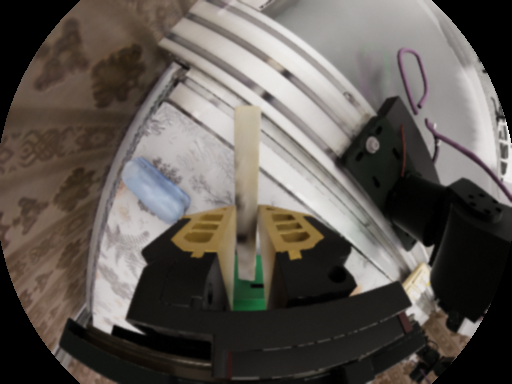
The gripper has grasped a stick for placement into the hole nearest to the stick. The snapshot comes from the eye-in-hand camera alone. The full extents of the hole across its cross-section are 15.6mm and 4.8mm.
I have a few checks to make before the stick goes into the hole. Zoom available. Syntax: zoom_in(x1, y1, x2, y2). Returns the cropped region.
zoom_in(190, 190, 290, 290)
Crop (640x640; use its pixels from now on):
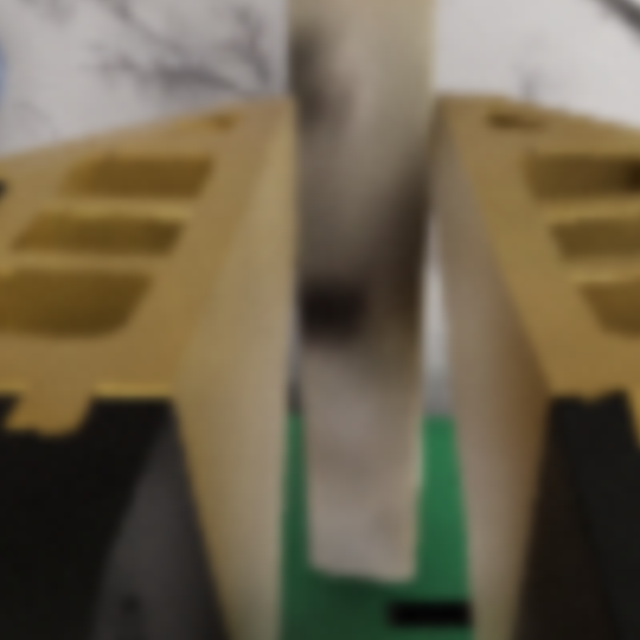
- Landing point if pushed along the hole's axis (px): (362, 607)
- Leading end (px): (362, 570)
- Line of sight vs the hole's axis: 44°
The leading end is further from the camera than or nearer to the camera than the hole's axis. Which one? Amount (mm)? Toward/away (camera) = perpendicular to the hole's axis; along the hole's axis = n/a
0 mm
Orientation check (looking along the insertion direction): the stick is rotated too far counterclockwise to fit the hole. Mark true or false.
False
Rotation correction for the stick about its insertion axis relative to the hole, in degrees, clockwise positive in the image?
-9
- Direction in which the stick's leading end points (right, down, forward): [-0.03, 0.91, 0.42]
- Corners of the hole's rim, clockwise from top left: (396, 601), (508, 600), (512, 624), (397, 625)
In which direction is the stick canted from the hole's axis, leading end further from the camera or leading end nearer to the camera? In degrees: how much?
Further, 8°
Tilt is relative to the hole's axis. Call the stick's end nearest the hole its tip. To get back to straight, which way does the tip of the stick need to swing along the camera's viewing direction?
Toward the camera
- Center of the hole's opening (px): (453, 613)
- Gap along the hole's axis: 7 mm
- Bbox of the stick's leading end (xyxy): [310, 555, 415, 584]
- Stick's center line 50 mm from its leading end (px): (361, 283)
